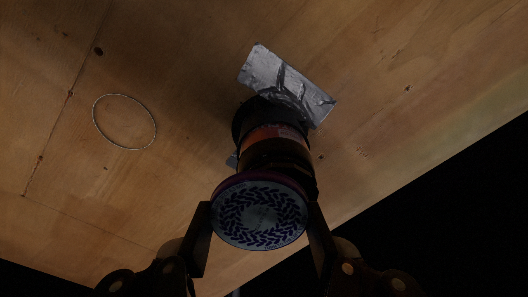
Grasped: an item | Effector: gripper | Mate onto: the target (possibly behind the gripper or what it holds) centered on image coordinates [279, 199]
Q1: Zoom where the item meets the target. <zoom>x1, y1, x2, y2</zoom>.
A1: <zoom>190, 97, 390, 297</zoom>
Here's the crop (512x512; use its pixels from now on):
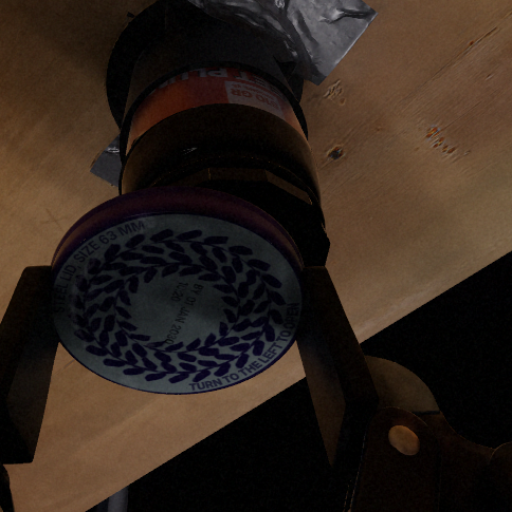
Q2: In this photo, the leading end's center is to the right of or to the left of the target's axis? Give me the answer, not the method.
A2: left
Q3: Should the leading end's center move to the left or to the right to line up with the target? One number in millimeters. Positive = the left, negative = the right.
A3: -14.9
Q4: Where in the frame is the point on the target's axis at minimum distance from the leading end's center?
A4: [233, 298]
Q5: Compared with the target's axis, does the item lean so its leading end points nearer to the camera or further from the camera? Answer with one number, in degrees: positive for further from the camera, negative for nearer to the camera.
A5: 1
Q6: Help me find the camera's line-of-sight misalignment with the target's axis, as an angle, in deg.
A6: 44°
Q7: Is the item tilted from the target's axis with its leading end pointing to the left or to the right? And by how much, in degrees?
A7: right, 1°
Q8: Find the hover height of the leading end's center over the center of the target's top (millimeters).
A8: 13.9 mm
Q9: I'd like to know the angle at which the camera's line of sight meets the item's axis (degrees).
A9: 46°
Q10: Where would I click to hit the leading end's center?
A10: [177, 289]
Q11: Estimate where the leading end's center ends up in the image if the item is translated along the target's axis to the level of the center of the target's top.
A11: [177, 252]
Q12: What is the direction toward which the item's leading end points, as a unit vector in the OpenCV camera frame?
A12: [-0.01, -0.46, 0.89]
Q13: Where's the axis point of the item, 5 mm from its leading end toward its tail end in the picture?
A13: [177, 304]
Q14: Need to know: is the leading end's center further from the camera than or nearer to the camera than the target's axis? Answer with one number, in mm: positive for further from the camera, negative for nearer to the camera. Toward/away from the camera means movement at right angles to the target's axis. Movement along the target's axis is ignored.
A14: -4.6
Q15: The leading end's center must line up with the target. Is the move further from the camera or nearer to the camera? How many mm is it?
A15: further, 4.6 mm
